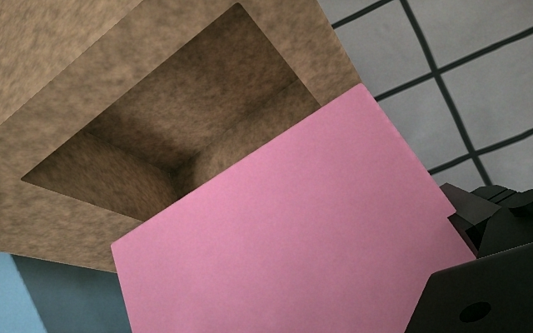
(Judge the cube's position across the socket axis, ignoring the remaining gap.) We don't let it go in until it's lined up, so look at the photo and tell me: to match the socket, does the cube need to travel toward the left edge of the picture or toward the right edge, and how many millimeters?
Toward the left edge, 14 mm
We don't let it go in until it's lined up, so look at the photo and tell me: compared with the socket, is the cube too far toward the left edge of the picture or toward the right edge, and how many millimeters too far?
Toward the right edge, 14 mm
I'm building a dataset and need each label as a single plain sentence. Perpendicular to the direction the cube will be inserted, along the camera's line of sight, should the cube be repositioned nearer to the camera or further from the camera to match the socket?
It should be repositioned nearer to the camera.
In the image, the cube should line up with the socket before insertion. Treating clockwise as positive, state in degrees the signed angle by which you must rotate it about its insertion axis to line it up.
-4°
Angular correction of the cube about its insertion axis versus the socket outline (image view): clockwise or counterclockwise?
counterclockwise
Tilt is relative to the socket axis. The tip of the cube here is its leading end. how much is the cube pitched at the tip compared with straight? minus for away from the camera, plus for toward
+3°
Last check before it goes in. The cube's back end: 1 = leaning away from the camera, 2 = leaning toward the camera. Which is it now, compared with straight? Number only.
1
